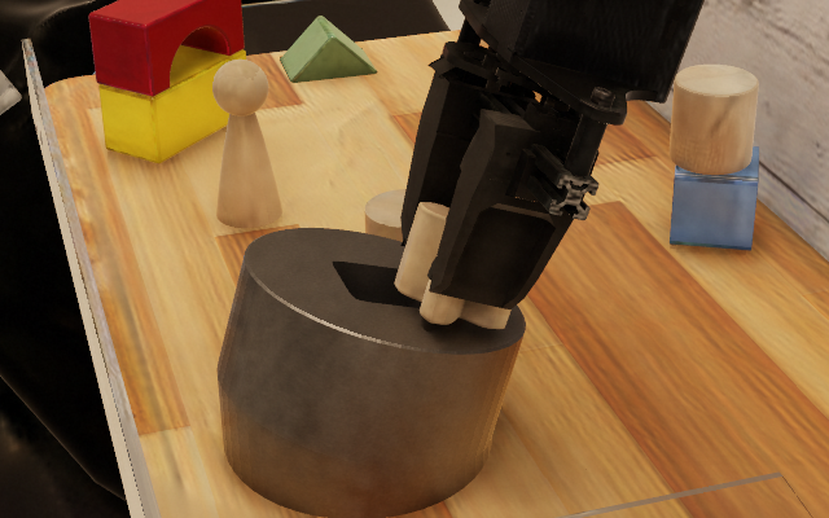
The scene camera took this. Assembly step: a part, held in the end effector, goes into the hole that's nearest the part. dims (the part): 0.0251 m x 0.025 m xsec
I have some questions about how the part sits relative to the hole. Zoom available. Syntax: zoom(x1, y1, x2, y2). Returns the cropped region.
zoom(260, 158, 620, 518)
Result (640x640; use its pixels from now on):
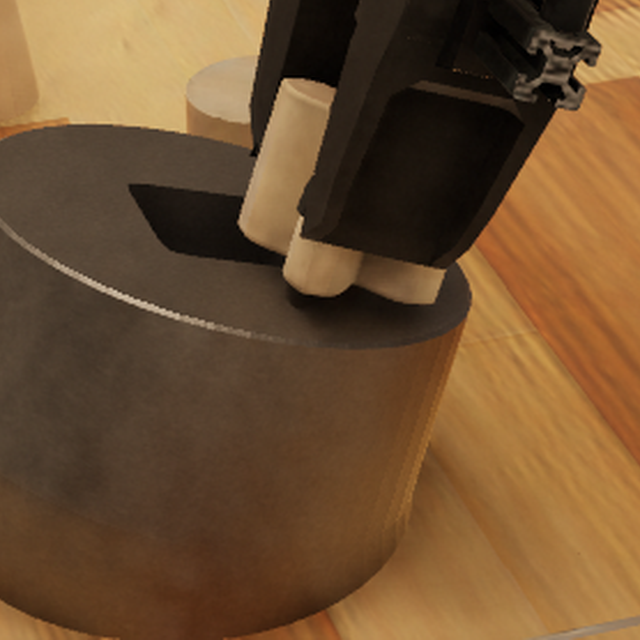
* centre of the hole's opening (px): [225, 226]
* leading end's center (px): [332, 266]
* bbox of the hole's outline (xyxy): [122, 180, 331, 273]
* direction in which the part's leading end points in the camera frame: [-0.28, 0.90, 0.32]
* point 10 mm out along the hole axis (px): [240, 169]
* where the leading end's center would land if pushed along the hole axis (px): [328, 278]
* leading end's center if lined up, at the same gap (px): [228, 214]
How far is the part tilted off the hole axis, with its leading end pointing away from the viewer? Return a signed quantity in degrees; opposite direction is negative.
-0.4
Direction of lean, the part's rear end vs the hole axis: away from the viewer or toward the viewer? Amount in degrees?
away, 0.4°
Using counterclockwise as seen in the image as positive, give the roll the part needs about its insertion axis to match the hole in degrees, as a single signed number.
-7.6
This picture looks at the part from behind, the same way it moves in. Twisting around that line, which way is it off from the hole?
Counterclockwise.
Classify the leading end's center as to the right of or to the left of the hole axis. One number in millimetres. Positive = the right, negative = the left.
18.0
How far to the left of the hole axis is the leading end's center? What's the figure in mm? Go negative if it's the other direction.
-18.0
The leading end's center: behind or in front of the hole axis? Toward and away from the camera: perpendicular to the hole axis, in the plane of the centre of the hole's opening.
in front
